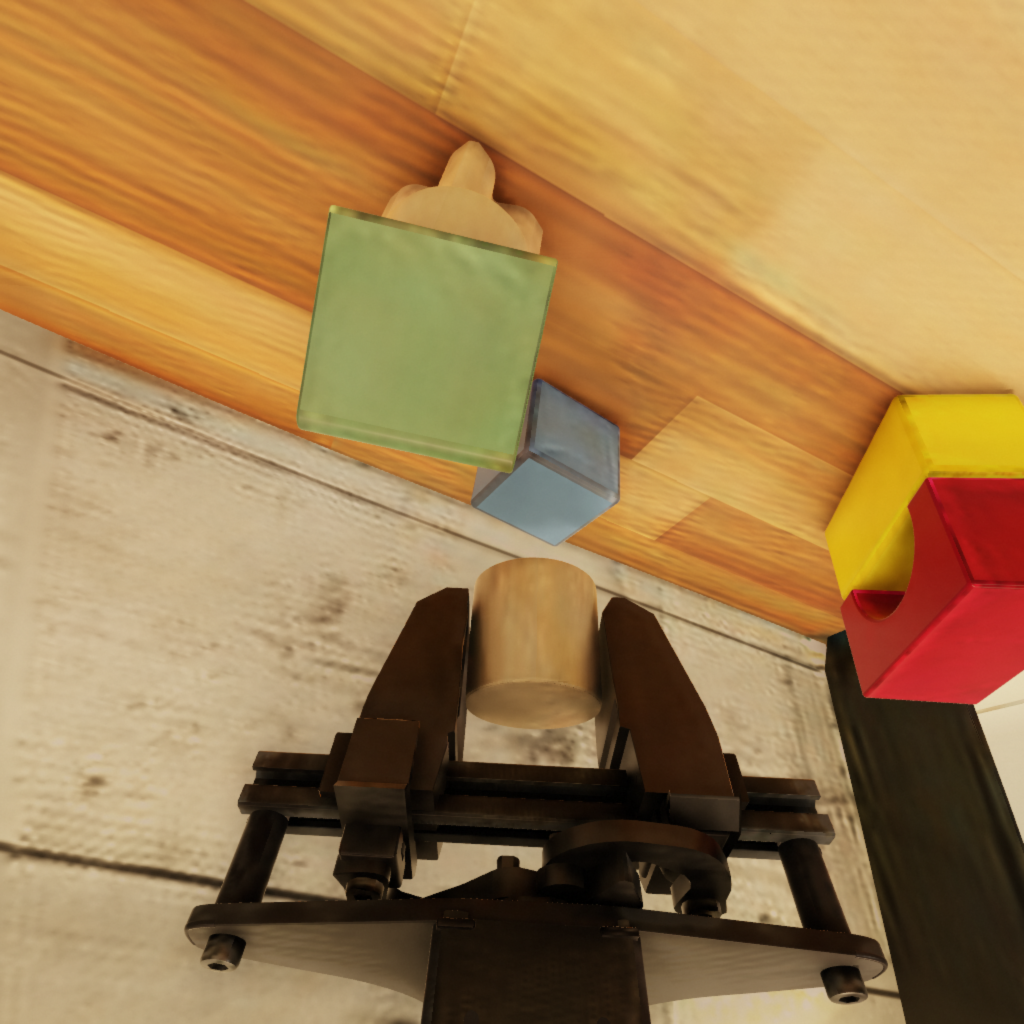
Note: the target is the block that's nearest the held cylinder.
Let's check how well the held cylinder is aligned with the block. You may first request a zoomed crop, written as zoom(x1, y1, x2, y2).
zoom(380, 380, 780, 780)
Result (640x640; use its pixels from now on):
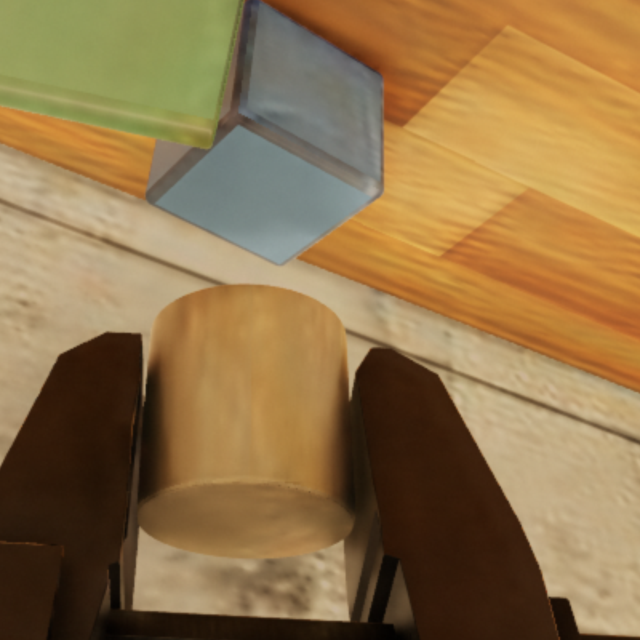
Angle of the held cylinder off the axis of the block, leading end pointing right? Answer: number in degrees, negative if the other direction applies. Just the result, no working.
-4
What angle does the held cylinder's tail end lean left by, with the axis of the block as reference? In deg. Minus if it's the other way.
-4
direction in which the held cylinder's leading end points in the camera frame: [0.04, -0.79, 0.61]
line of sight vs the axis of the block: 51°
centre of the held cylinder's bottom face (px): [247, 335]
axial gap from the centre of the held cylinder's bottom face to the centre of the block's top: 25.8 mm
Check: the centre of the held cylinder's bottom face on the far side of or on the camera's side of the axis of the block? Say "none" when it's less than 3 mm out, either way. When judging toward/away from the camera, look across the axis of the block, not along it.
none
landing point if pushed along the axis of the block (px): [261, 202]
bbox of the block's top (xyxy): [141, 113, 387, 271]
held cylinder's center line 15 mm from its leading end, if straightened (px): [238, 427]
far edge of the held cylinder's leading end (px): [243, 380]
